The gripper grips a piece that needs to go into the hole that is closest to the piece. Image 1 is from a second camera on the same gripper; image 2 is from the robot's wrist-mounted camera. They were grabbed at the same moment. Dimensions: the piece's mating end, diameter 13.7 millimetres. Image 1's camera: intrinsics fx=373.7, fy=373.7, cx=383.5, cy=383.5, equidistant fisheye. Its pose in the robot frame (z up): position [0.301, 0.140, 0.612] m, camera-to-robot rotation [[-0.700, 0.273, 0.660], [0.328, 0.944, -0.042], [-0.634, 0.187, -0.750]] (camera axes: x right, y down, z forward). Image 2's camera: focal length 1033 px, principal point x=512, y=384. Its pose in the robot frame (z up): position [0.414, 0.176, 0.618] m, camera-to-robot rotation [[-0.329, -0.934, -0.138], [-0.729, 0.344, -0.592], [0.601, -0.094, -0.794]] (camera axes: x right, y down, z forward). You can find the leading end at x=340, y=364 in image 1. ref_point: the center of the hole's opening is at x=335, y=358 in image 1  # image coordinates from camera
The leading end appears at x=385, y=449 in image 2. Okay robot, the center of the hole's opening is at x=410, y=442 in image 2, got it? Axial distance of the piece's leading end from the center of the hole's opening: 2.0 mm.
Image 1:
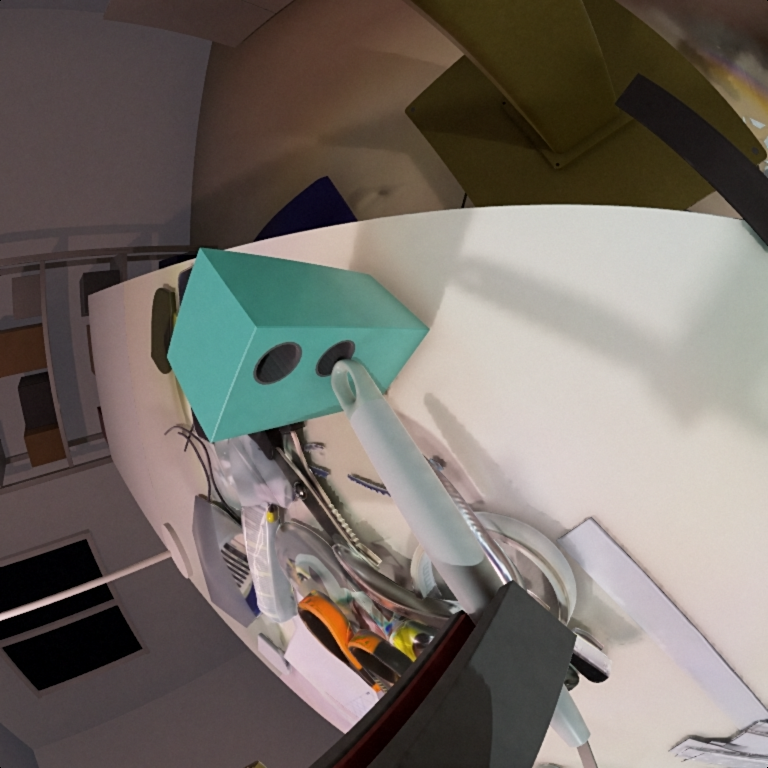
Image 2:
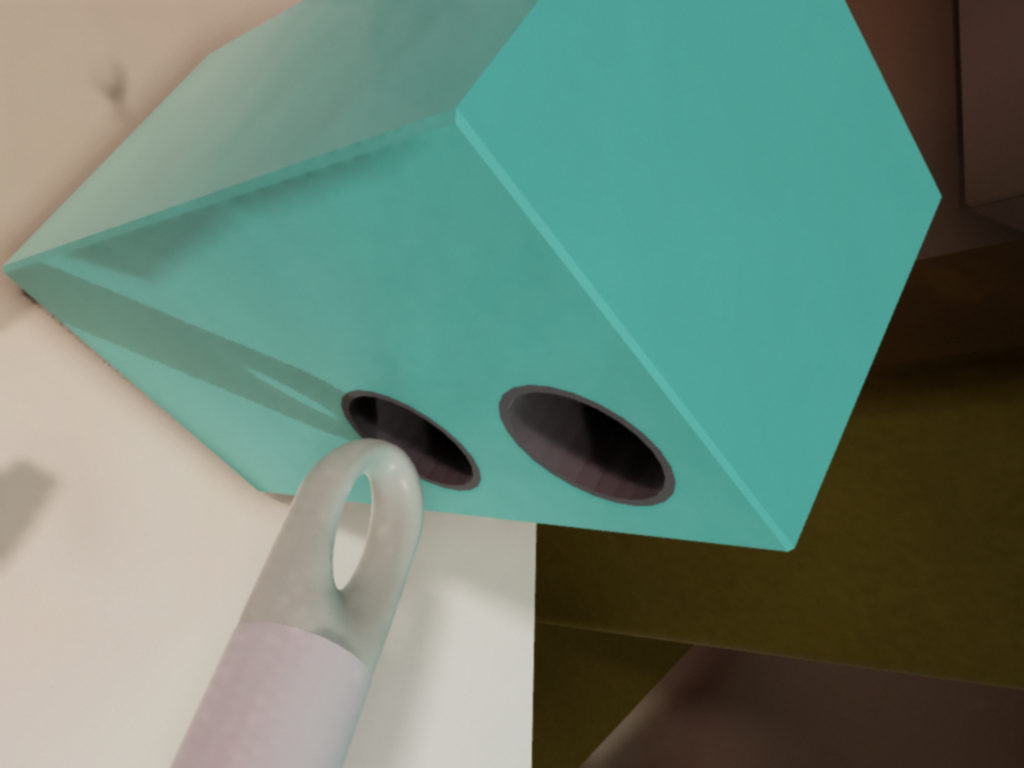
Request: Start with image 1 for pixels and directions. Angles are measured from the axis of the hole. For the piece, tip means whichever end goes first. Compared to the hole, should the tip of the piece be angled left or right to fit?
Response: Left.
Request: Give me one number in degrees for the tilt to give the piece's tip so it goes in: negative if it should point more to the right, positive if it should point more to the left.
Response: +8°
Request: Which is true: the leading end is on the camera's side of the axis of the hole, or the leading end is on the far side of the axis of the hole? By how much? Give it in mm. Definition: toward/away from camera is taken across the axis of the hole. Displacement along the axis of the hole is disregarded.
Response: far side, 2 mm
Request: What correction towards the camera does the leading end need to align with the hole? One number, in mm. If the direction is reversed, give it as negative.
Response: 2
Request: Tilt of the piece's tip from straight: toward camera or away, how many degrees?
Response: Away, 15°
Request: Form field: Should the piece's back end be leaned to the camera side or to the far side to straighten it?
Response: The back end should be leaned 15° to the far side.
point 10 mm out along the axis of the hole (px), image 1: x=352, y=378
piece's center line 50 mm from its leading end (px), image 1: x=408, y=478
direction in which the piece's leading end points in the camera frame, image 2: [0.23, -0.74, 0.63]
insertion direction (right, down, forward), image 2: [0.47, -0.76, 0.45]
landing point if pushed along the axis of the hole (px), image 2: x=395, y=435
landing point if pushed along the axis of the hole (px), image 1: x=336, y=361
